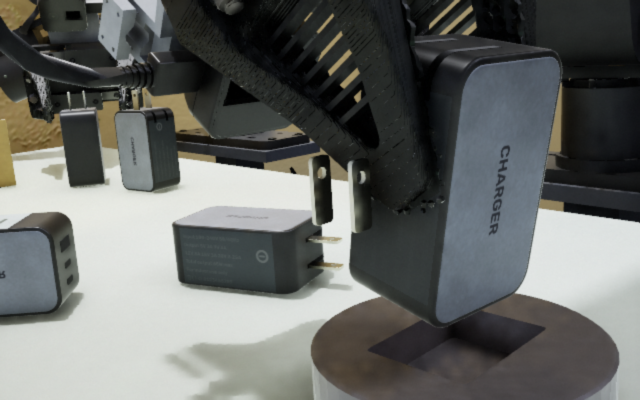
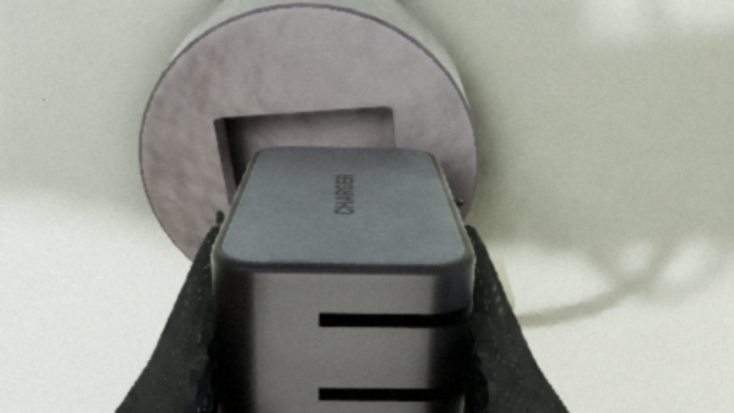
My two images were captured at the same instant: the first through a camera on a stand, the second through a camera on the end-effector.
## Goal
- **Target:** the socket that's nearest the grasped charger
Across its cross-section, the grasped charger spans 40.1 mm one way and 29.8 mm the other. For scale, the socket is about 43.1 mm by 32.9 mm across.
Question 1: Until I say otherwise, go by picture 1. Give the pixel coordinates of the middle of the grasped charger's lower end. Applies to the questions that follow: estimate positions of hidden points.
(436, 290)
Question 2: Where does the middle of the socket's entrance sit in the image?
(458, 338)
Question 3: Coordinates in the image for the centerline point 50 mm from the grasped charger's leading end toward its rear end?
(458, 110)
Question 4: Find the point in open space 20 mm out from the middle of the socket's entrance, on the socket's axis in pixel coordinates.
(456, 272)
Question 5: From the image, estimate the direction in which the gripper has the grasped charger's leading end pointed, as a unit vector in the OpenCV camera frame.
[-0.05, 0.93, 0.36]
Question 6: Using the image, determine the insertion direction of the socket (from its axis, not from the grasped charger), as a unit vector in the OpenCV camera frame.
[0.06, 0.97, 0.22]
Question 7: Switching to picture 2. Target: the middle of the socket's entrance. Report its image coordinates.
(309, 172)
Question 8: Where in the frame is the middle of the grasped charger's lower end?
(344, 207)
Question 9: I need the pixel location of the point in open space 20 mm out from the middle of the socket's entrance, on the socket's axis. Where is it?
(304, 213)
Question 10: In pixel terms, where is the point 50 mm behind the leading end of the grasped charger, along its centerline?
(342, 308)
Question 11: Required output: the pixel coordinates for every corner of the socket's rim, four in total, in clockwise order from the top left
(212, 118), (392, 105), (399, 223), (234, 234)
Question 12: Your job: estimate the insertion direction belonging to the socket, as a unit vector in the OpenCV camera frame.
[-0.01, -0.50, 0.87]
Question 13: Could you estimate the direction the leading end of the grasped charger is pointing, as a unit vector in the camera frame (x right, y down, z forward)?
[-0.02, -0.34, 0.94]
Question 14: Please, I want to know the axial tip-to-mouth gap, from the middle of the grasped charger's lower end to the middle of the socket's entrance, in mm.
17.3 mm
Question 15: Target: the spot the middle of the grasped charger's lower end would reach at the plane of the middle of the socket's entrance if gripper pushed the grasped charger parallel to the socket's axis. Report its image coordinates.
(345, 173)
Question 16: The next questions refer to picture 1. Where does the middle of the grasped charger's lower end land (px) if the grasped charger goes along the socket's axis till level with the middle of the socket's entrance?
(438, 349)
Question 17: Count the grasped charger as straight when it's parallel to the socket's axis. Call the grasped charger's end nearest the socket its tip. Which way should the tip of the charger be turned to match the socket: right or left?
Right
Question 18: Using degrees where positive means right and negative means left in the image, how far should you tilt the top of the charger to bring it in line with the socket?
-8°
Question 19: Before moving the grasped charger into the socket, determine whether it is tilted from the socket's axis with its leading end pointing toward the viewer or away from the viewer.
Away
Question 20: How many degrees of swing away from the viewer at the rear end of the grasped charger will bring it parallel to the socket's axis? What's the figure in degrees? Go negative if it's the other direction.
+7
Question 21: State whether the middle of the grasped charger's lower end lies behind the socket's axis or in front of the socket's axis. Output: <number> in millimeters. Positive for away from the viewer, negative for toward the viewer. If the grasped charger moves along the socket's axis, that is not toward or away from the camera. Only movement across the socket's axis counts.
-6.9
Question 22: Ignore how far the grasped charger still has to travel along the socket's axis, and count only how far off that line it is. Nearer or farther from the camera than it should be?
nearer
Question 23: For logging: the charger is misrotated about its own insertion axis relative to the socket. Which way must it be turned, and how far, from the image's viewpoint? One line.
counterclockwise 6 degrees
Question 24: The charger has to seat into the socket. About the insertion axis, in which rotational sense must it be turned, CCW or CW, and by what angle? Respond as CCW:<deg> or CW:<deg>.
CCW:6
